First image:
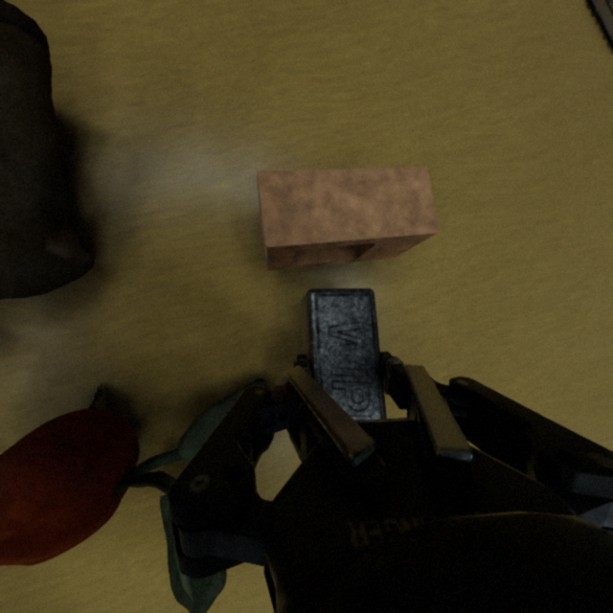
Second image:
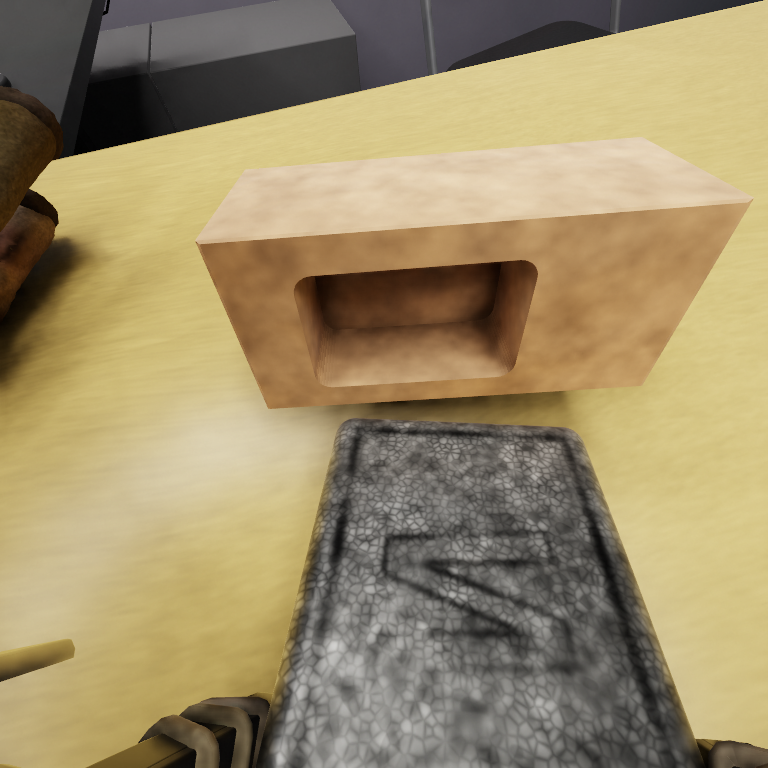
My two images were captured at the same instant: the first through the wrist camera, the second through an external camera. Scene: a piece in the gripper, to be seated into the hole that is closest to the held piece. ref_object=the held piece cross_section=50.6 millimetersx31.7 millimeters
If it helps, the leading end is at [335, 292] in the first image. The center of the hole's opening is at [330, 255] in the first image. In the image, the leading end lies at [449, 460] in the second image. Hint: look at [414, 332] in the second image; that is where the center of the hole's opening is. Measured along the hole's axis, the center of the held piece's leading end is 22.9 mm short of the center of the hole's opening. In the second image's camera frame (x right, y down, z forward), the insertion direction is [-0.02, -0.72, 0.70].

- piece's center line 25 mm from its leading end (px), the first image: [337, 324]
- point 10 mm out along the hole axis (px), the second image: [418, 360]
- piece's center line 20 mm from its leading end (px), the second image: [453, 543]
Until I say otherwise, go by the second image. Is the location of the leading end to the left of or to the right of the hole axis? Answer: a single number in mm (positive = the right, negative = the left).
3.7
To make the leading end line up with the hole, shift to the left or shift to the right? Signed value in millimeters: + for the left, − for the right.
3.7
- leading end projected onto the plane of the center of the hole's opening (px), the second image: [437, 388]
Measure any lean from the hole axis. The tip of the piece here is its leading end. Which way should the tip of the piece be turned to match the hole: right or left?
Left
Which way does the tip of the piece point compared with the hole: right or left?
Right
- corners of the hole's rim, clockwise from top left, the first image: [294, 250], [377, 243], [356, 259], [289, 266]
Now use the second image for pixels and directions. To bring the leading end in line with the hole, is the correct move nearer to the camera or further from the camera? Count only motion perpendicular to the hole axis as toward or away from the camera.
nearer
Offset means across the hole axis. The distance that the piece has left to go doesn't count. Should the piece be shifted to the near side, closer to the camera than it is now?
Yes
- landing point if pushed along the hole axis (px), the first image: [330, 263]
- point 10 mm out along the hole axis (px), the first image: [332, 269]
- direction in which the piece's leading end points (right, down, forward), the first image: [-0.05, -0.99, 0.15]
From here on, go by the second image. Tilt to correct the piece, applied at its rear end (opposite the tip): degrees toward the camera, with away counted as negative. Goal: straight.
-5°
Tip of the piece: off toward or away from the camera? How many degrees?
Away, 5°
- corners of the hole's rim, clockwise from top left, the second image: [287, 277], [542, 258], [513, 375], [318, 388]
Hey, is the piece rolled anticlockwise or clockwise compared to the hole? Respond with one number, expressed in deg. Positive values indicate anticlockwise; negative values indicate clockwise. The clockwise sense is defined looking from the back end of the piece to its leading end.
-2
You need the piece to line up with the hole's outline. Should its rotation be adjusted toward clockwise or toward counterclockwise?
It should be adjusted toward counterclockwise.
